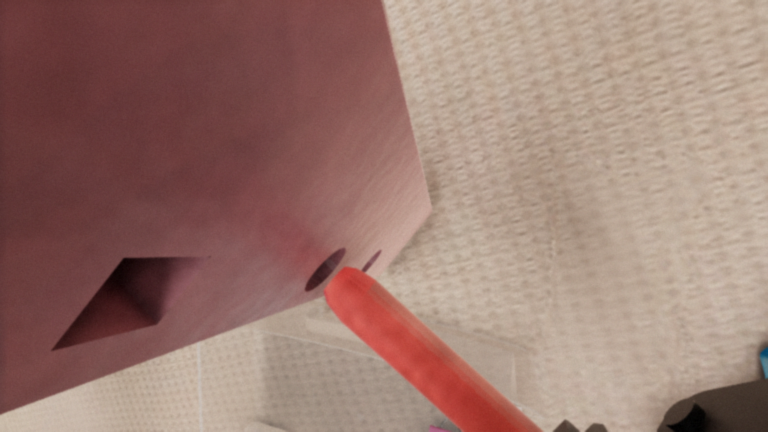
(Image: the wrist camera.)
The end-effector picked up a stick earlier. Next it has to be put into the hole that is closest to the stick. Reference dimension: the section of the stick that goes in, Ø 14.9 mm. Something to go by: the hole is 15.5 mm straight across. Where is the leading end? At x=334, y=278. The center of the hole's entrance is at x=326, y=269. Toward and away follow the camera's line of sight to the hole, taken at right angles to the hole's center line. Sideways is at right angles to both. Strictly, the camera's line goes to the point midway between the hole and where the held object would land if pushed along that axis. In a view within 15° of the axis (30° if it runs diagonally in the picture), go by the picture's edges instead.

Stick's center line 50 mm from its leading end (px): x=470, y=405
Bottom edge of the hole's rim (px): x=305, y=291
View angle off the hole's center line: 76 degrees
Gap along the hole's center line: 2.7 mm
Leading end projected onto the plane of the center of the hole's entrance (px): x=327, y=272
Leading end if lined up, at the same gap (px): x=333, y=276
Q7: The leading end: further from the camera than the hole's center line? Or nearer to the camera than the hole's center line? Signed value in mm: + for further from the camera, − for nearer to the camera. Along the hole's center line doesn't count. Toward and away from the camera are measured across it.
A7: 3.5
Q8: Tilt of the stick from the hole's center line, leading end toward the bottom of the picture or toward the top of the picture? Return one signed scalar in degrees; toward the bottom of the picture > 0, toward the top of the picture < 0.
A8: -1
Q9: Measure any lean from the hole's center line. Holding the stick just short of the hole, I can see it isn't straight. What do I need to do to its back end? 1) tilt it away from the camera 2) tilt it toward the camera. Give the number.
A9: 2
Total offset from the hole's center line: 3.5 mm
